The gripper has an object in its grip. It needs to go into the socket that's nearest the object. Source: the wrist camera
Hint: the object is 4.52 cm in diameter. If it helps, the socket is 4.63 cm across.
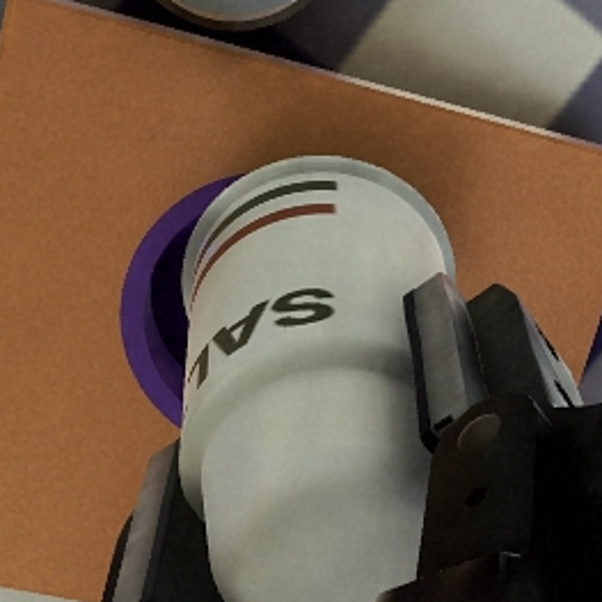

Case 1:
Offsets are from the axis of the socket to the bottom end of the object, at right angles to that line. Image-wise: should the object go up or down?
Down

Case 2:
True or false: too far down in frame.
False

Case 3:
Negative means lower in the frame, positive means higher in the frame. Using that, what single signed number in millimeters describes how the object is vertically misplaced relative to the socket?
+12.2 mm

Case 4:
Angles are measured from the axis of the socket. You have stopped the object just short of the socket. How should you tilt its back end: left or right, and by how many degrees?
Right, 2.6°

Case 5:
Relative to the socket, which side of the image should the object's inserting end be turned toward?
Left

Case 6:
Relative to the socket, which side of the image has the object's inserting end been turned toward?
Right

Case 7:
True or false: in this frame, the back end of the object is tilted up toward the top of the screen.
False

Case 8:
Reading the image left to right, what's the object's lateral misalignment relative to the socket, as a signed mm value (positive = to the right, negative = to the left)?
+7.9 mm

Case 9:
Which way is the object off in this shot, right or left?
It's off to the right.
